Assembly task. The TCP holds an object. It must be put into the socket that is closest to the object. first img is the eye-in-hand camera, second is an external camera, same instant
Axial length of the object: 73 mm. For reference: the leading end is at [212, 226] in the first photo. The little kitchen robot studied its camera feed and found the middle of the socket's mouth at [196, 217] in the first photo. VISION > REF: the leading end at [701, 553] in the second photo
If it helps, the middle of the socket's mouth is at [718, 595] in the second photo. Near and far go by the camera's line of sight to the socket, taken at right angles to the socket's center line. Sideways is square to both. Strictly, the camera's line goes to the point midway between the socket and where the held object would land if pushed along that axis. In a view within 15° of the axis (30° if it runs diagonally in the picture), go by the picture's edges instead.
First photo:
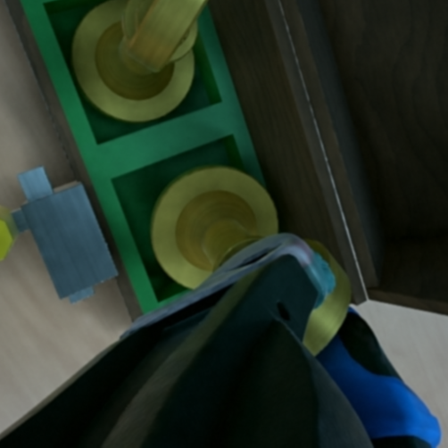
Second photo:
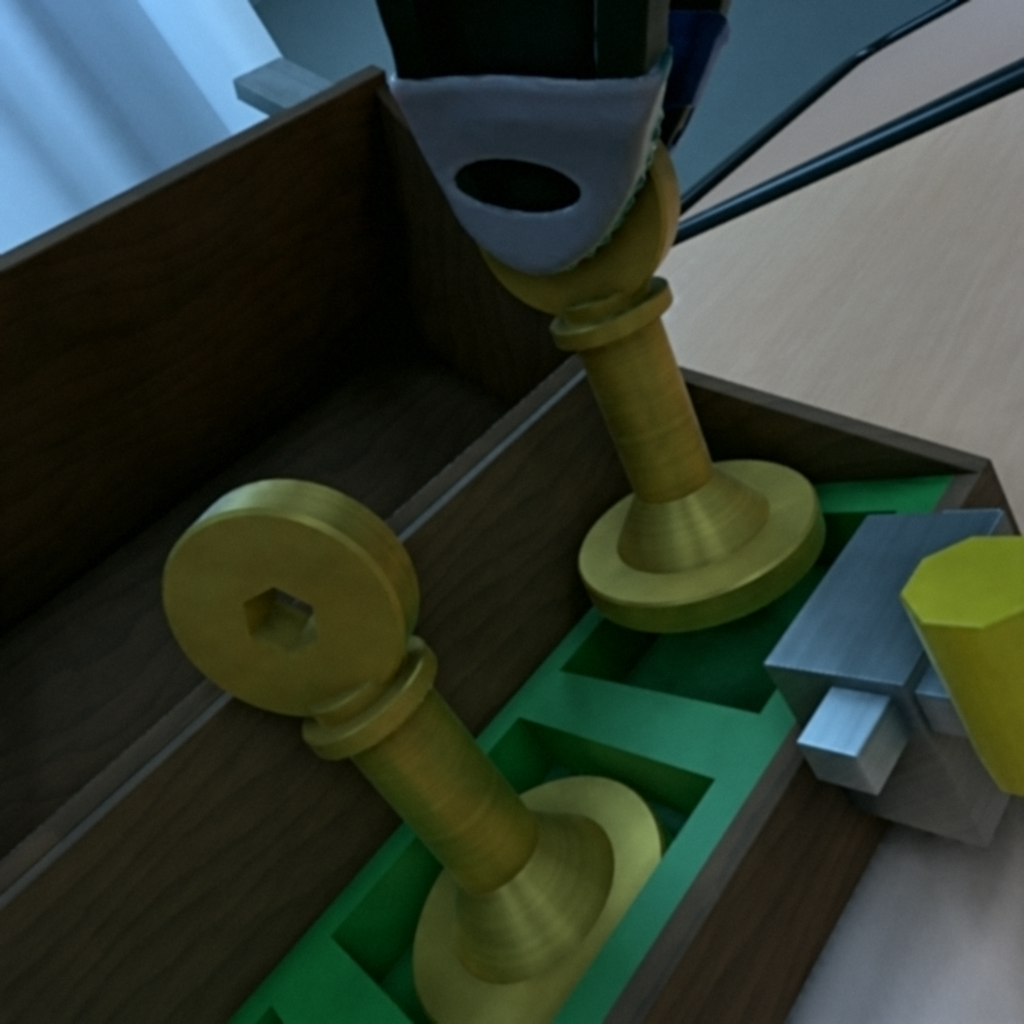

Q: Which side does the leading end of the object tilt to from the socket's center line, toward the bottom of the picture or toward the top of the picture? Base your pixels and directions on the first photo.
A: Up
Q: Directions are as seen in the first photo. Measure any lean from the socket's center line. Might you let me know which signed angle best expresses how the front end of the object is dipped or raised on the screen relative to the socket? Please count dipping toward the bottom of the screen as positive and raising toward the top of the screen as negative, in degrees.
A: -8°
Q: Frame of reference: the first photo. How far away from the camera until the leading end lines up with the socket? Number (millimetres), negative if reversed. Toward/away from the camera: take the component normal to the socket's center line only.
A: -4.6
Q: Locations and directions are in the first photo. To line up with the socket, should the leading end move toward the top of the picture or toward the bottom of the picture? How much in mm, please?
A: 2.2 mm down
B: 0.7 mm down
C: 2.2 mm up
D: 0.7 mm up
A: D
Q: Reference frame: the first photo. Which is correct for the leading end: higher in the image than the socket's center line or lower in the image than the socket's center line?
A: Lower
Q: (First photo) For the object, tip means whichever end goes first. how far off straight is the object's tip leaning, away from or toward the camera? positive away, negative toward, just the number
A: +4°
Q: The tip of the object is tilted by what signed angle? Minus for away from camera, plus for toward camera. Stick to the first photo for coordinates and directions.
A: -4°
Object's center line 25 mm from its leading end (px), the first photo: [231, 250]
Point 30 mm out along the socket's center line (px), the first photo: [228, 230]
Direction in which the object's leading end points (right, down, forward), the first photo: [-0.18, -0.17, 0.97]
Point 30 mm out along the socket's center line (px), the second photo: [631, 448]
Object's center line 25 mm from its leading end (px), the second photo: [653, 425]
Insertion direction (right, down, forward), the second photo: [0.53, 0.78, 0.33]
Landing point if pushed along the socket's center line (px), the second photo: [716, 579]
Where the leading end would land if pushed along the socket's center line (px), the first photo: [207, 224]
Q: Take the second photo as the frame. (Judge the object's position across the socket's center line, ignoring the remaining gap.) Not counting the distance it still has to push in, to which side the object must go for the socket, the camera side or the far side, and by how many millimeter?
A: To the camera side, 4.5 mm.
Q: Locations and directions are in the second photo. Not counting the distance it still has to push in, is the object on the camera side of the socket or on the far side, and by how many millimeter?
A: On the far side, 4.5 mm.
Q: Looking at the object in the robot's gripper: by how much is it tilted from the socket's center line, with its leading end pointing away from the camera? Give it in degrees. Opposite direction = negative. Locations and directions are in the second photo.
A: 5
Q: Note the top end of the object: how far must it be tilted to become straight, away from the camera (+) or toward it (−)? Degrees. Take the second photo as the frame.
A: 5°
